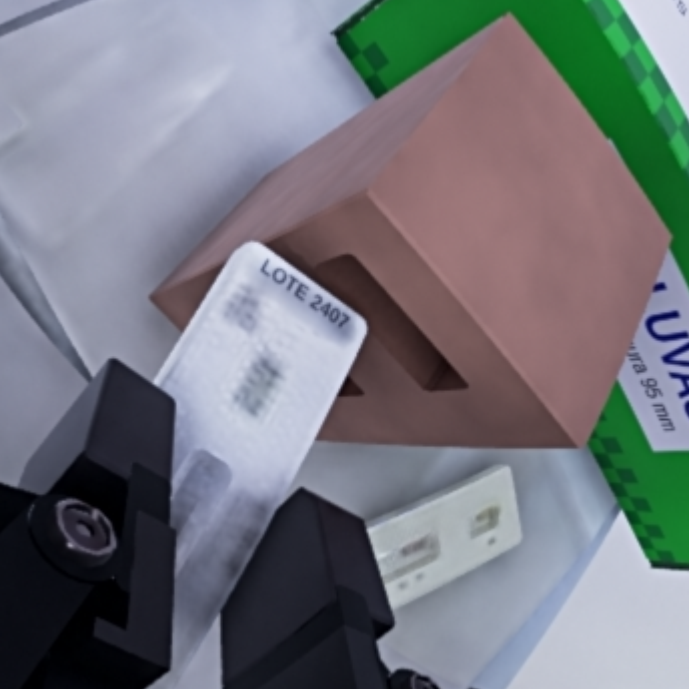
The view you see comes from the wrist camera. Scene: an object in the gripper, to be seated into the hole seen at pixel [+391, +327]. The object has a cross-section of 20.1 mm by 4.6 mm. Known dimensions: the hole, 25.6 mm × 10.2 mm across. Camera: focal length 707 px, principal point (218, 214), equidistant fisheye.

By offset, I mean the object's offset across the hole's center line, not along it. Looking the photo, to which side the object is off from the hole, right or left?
Left
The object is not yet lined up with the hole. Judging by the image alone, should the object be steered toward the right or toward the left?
Toward the right
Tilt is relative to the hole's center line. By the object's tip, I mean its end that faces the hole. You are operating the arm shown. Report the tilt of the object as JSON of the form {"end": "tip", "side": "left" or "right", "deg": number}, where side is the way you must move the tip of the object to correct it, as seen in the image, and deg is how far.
{"end": "tip", "side": "right", "deg": 10.2}
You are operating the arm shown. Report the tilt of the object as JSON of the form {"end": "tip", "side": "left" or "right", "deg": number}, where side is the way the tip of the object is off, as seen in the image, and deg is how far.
{"end": "tip", "side": "left", "deg": 10.2}
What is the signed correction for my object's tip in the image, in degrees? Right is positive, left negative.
10.2°
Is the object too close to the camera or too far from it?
Too close
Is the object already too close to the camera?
Yes
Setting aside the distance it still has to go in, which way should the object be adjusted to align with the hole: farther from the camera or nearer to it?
Farther
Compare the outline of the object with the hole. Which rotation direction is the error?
Counterclockwise
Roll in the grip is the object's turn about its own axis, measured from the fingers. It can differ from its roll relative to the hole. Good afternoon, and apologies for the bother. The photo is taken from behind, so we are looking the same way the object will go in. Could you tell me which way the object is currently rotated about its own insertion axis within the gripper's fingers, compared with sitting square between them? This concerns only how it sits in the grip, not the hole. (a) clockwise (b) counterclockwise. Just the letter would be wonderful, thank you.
b
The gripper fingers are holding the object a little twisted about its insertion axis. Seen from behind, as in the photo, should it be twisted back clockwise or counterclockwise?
Clockwise
